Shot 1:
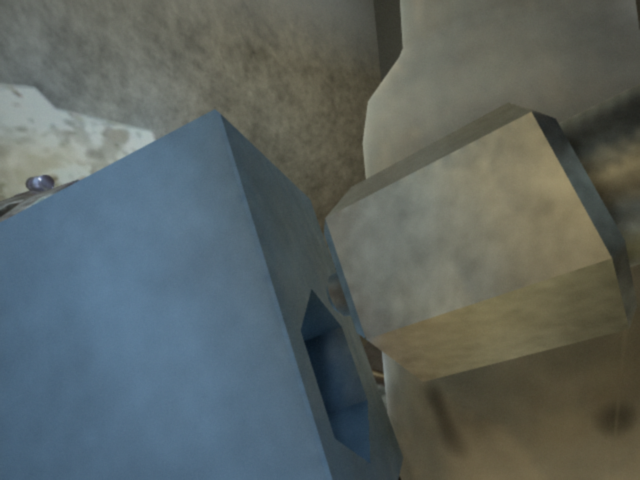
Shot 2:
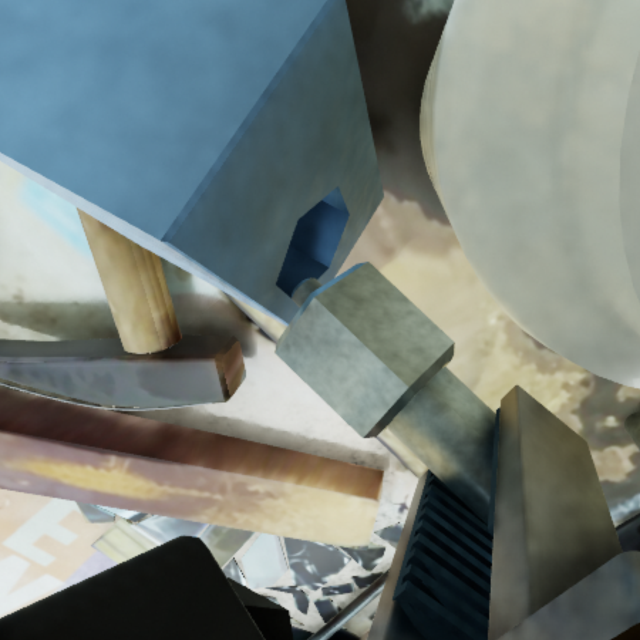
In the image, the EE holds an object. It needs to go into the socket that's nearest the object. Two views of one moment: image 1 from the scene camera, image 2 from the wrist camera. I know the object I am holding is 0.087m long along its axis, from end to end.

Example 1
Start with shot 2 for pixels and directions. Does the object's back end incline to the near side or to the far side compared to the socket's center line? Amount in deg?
near side, 1 degree

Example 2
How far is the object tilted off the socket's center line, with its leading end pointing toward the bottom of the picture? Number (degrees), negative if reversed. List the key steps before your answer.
Leading end at (301, 287)
50 mm back along its center line: (445, 424)
If it were straight, that would be at (475, 382)
The difference has a component of 50.9 px toward the bottom of the picture
At about 4.04 px/mm, that's 50.9 / 4.04 = 12.6 mm
Its back end leans asin(12.6 / 50) = 15° that way, so its leading end points toward the top of the picture
So: -15

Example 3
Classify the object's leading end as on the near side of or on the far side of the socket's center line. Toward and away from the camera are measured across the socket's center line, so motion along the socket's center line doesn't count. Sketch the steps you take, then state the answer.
Shot 2: leading end at (301, 287), socket at (315, 246)
Shot 1: leading end at (335, 296), socket at (339, 370)
Let g be the gap along the axis, d the offset away from shot 2's camera, and s the offset downward in shot 2
s ≈ 11.3 mm
In shot 2 it looks 1.4 mm out along the axis: 0.93 g + 0.37 d - 0.02 s = 1.4
In shot 1 it looks -12.1 mm across the axis (down is positive): 0.98 d + 0.2 s = -12.1
Solving: g = 7.6 mm, d = -14.7 mm
So: near side
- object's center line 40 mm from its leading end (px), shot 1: (579, 198)
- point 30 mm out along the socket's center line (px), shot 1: (480, 321)
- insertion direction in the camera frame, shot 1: [-0.90, 0.38, 0.19]
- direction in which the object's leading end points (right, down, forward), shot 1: [-0.81, 0.40, 0.43]
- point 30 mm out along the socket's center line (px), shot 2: (407, 296)
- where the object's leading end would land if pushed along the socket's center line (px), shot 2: (275, 273)
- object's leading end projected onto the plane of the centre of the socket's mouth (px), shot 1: (298, 311)
